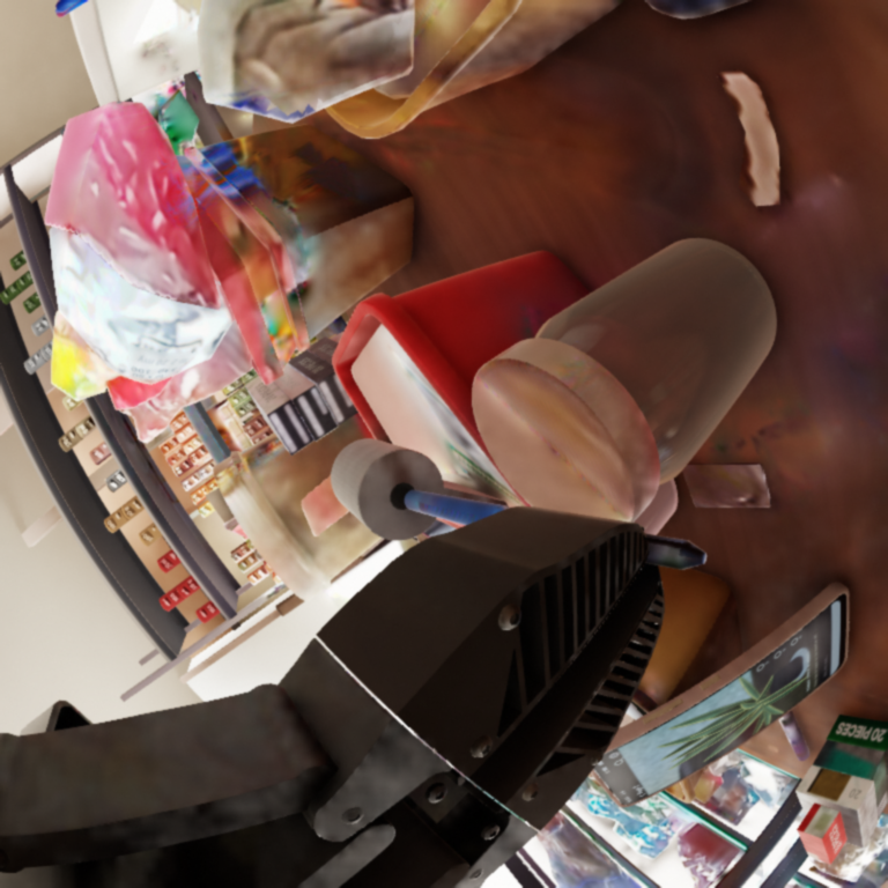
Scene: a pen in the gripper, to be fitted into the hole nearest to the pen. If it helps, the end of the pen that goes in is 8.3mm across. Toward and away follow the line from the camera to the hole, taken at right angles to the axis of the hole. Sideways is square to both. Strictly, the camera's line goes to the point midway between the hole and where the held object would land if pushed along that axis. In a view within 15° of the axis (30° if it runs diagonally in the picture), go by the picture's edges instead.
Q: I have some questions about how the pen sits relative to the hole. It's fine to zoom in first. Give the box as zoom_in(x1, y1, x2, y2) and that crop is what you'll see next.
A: zoom_in(360, 450, 480, 570)
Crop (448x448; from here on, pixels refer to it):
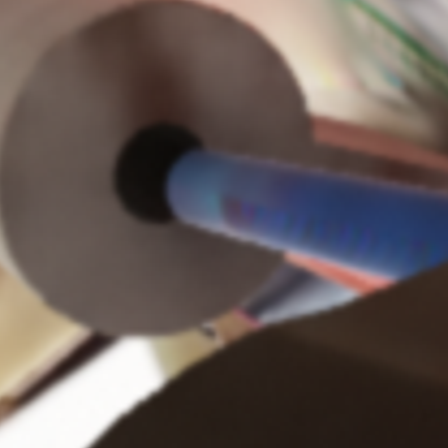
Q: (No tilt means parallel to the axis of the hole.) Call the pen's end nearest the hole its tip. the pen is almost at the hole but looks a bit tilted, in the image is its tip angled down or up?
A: its tip is angled down.
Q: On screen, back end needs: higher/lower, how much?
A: Lower, 8°
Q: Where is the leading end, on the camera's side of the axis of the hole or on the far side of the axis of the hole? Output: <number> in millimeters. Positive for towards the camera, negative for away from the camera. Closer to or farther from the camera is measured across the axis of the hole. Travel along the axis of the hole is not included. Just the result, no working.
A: -3
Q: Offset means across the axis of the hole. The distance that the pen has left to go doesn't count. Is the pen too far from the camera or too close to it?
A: Too far from the camera, by 3 mm.
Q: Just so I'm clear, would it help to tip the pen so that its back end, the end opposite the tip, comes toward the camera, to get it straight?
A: Yes
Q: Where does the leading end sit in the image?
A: [188, 184]
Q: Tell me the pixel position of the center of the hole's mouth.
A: [162, 173]
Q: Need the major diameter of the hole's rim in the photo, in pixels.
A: 104
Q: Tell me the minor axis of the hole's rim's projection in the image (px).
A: 92
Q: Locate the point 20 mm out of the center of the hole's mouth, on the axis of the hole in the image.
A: [241, 217]
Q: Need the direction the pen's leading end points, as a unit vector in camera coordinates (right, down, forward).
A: [-0.57, -0.01, 0.82]
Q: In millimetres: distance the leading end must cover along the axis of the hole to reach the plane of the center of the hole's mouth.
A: 1 mm
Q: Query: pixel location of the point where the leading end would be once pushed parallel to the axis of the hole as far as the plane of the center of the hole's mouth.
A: [185, 182]
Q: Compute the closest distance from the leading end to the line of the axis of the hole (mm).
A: 3
